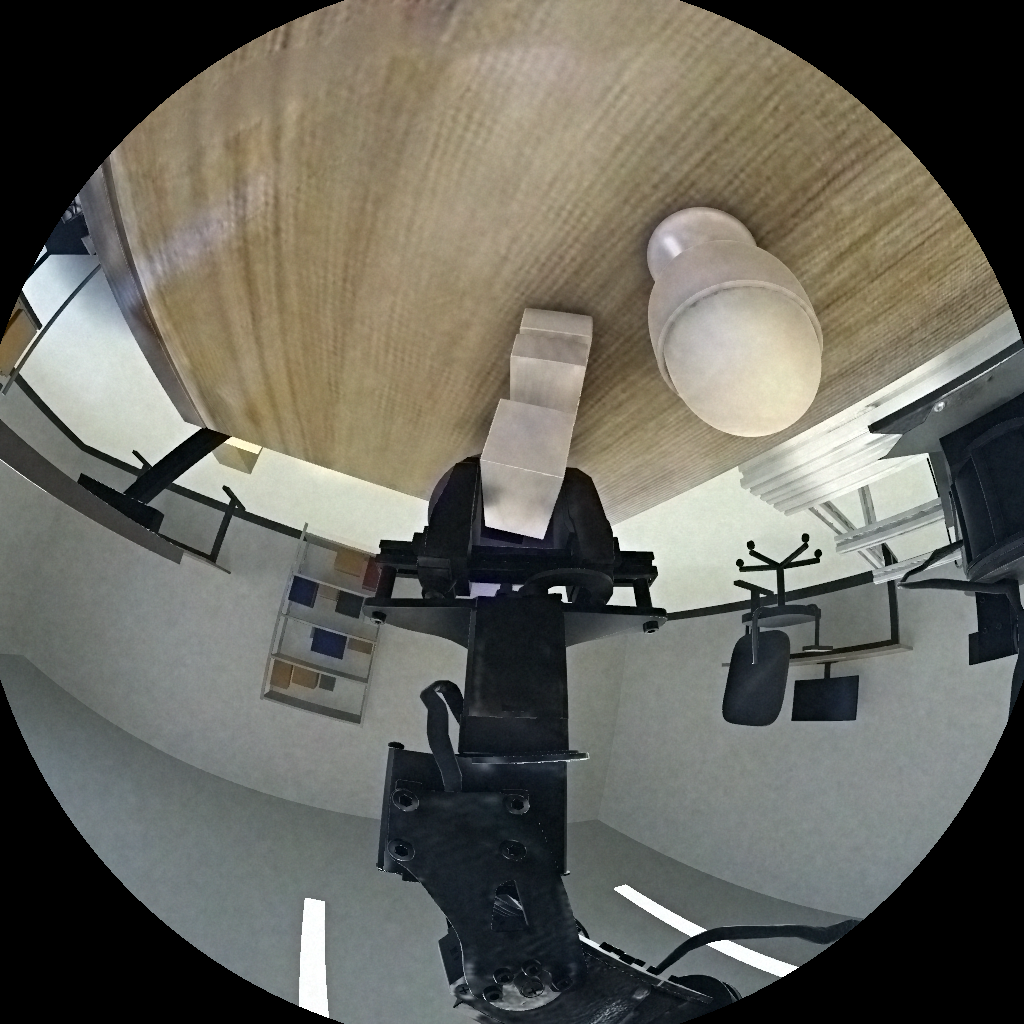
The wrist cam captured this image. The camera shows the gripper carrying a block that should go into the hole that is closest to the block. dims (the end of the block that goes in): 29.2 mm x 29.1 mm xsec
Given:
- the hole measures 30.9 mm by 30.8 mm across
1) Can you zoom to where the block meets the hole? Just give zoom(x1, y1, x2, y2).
zoom(440, 380, 650, 590)
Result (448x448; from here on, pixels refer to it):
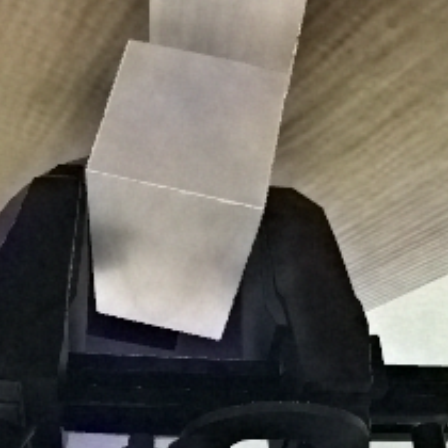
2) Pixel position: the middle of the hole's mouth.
(122, 279)
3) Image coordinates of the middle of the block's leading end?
(171, 270)
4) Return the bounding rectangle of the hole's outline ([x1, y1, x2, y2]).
[44, 211, 196, 351]
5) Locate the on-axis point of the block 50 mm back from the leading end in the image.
(187, 156)
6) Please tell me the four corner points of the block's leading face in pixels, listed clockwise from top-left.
(126, 204), (243, 230), (220, 341), (96, 312)
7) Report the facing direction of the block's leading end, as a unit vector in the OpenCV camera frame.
[-0.03, 0.40, 0.92]
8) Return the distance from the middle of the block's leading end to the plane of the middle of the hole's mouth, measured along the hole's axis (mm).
2.9 mm
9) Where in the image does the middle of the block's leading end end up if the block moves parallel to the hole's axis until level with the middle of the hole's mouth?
(171, 275)
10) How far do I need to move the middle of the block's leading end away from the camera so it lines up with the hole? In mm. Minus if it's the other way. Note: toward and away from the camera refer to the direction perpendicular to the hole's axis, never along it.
-1.6
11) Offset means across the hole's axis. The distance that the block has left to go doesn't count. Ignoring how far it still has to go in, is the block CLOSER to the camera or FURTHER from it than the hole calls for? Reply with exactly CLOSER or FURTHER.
FURTHER
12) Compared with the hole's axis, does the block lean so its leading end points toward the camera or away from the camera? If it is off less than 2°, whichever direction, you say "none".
none
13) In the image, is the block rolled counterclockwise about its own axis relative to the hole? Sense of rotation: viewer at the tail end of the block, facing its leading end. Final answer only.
No
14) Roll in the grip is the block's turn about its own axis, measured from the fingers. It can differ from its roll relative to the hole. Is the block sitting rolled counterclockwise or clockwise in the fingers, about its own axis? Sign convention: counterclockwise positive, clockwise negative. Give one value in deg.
-11
